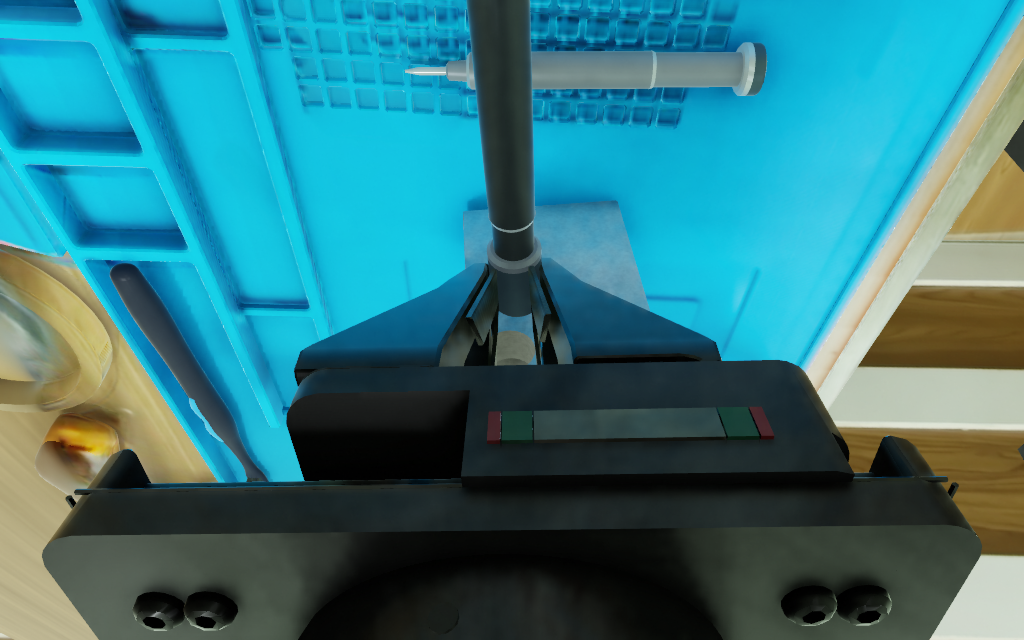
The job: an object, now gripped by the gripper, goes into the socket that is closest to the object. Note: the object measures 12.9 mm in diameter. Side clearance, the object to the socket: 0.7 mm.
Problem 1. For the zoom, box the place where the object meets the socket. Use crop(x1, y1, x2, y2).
crop(360, 170, 650, 460)
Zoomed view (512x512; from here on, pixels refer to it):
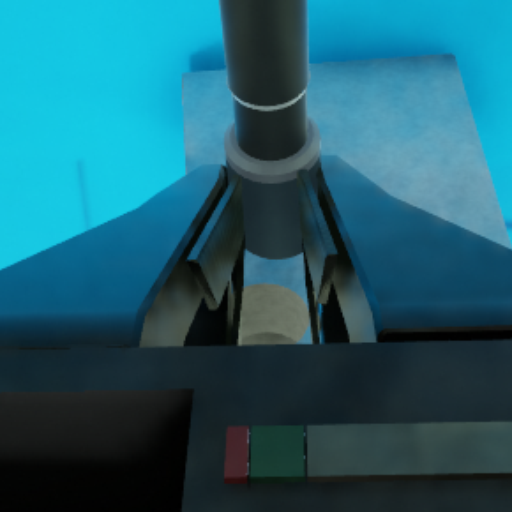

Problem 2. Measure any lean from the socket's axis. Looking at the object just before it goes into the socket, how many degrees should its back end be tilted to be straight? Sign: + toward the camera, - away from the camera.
-5°

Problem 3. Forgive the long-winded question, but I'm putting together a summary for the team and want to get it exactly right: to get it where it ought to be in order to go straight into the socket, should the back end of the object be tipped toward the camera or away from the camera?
Away

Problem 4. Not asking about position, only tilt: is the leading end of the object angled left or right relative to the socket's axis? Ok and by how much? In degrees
Right, 1°

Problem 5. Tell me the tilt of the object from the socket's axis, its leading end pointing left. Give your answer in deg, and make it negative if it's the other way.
-1

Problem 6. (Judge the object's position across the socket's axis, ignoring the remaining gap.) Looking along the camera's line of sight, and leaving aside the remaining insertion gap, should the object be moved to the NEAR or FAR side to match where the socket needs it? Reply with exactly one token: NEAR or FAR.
NEAR

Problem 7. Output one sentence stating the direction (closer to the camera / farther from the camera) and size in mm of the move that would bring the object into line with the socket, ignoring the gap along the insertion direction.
Move it 2.2 mm closer to the camera.
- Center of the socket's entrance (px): (263, 318)
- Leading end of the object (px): (277, 227)
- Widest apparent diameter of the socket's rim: 91 px
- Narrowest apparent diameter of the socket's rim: 71 px
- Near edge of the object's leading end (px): (279, 263)
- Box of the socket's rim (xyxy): [218, 283, 309, 354]
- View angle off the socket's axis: 39°
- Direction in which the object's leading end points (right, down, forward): [0.05, 0.60, 0.80]
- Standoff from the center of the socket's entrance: 18.2 mm
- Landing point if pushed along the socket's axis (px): (280, 306)
